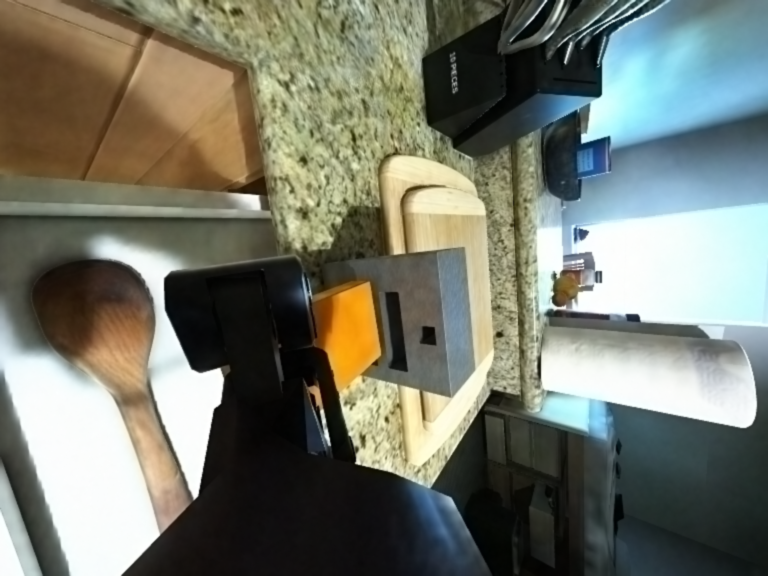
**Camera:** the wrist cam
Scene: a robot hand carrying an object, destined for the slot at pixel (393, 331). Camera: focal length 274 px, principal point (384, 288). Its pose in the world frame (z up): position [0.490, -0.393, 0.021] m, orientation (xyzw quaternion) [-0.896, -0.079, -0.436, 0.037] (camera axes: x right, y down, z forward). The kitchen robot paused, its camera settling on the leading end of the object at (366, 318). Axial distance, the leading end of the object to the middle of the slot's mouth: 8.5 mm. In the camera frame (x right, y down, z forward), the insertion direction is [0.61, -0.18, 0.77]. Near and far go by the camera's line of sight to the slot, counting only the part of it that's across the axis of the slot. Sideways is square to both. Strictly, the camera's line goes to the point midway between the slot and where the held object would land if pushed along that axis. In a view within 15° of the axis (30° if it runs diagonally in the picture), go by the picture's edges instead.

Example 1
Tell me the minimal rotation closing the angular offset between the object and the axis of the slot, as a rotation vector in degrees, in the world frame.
[3, -7, -4]
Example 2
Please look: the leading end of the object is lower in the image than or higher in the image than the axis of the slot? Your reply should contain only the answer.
Higher
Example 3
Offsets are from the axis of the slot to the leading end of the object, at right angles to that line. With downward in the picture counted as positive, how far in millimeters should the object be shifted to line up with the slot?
+20 mm
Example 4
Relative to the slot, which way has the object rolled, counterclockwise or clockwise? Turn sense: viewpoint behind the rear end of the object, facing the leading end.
Clockwise
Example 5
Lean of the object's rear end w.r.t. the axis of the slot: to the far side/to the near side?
Near side
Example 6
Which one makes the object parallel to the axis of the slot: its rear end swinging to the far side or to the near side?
Far side
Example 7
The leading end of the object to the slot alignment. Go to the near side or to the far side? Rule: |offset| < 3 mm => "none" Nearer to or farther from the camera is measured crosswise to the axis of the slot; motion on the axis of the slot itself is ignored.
Near side
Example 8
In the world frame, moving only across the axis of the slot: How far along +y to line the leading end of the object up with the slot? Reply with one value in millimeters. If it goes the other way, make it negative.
-12
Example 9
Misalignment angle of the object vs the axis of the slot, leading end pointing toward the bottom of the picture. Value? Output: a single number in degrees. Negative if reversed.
-7
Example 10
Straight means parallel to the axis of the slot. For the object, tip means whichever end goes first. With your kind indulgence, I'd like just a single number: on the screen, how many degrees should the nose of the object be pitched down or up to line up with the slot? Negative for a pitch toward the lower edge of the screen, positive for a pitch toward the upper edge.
-7°
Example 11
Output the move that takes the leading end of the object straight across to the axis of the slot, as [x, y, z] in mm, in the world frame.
[4.5, -11.9, 19.8]
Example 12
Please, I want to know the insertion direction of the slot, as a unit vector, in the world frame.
[0.94, 0.35, 0.00]
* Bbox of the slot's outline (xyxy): [378, 292, 408, 372]
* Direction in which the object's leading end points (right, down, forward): [0.49, -0.25, 0.83]
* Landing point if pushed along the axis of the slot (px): (373, 315)
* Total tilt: 9°
